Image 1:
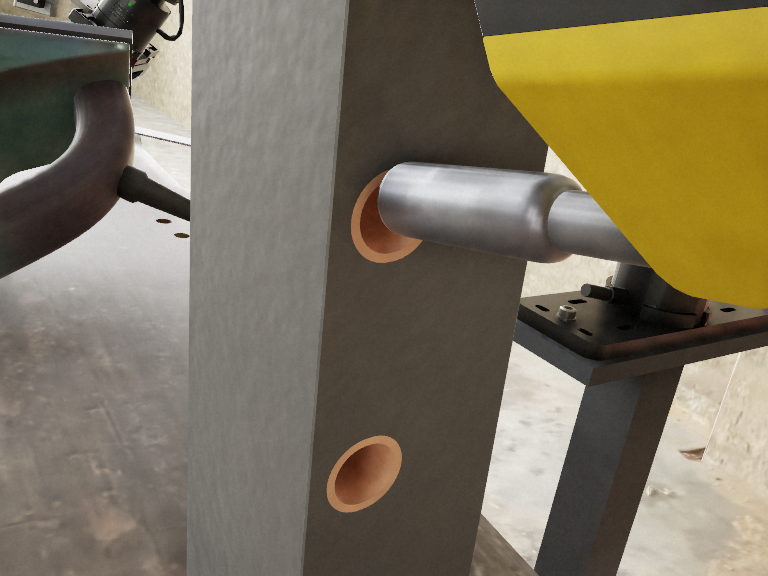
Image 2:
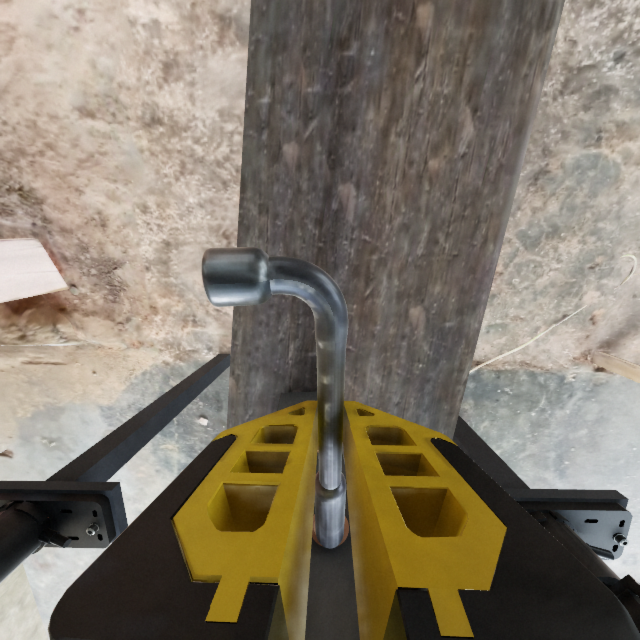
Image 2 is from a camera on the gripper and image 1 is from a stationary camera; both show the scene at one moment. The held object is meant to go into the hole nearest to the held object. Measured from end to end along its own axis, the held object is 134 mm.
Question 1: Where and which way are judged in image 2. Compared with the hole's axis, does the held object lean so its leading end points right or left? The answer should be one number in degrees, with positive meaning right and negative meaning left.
0.7
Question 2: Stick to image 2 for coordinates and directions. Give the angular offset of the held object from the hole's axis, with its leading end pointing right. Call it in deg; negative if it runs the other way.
0.7
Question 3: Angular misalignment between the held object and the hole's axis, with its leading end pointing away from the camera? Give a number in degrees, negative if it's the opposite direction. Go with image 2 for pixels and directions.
12.7
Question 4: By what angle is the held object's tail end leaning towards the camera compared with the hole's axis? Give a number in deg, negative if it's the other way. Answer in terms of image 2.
12.7
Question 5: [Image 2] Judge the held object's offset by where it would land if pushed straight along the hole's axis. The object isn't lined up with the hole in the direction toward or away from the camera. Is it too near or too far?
Too near
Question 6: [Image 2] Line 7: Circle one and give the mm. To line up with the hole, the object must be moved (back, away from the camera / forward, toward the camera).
Back, away from the camera, 4 mm
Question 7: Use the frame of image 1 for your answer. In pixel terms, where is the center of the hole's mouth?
[394, 215]
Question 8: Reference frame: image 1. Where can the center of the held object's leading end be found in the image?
[404, 198]
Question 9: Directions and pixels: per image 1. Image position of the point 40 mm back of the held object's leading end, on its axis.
[573, 220]
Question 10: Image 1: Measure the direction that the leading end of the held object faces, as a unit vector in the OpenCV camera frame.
[-0.61, -0.17, 0.77]
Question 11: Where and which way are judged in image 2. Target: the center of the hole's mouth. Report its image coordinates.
[329, 526]
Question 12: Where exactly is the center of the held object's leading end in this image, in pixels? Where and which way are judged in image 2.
[329, 531]
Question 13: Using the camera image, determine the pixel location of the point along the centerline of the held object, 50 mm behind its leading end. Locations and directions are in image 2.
[328, 461]
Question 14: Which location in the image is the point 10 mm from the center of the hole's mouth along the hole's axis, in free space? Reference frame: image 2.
[329, 509]
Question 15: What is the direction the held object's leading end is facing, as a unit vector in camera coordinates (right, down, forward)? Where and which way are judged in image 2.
[0.03, 0.92, 0.39]
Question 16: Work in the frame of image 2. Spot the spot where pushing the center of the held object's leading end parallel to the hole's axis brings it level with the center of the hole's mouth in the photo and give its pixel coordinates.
[329, 534]
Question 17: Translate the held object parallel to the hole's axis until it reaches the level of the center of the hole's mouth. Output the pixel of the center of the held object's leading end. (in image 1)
[397, 195]
